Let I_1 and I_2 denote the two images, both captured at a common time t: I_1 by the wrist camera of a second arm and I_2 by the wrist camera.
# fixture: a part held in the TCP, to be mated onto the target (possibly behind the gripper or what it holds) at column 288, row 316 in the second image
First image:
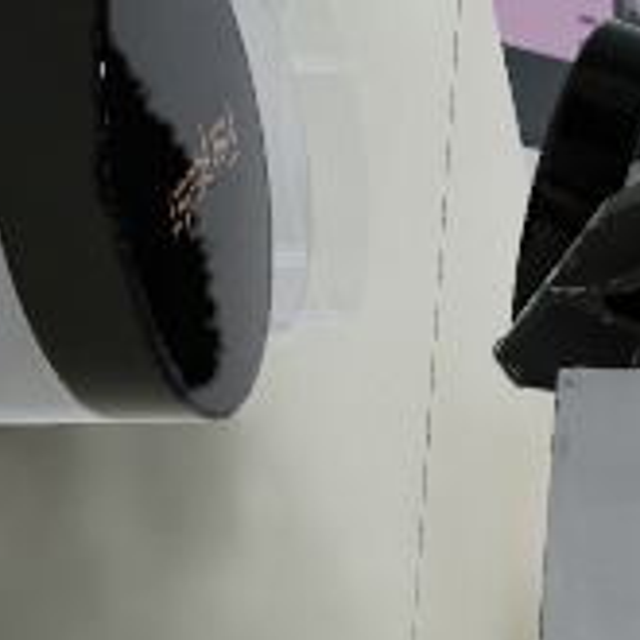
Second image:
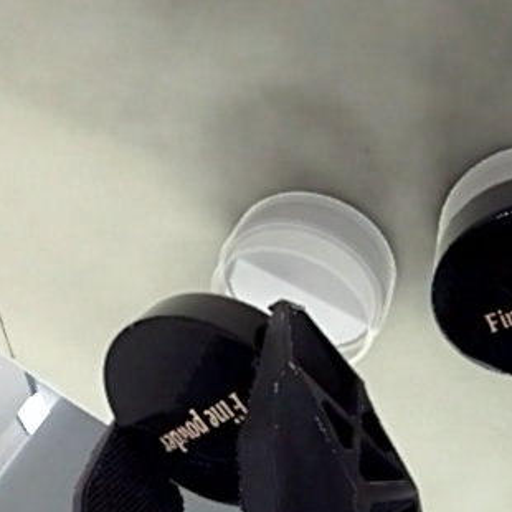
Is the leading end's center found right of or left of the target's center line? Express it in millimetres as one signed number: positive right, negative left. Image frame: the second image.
-5.3
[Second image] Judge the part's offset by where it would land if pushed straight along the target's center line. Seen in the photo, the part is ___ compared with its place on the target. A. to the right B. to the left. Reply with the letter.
B
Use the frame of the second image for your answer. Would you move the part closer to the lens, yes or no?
No
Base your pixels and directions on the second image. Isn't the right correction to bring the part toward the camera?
No
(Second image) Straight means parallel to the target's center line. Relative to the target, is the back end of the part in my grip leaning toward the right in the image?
No
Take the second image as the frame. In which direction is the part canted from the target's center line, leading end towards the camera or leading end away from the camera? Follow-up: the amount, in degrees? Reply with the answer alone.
Away, 17°
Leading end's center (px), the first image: (570, 206)
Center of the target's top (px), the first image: (331, 157)
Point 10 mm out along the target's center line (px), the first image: (403, 156)
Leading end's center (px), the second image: (224, 395)
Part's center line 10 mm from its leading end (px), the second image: (203, 421)
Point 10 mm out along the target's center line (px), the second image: (275, 342)
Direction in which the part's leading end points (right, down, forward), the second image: [0.48, -0.37, 0.79]
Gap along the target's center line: 33.0 mm
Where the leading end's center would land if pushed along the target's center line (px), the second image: (276, 297)
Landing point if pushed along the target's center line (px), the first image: (338, 209)
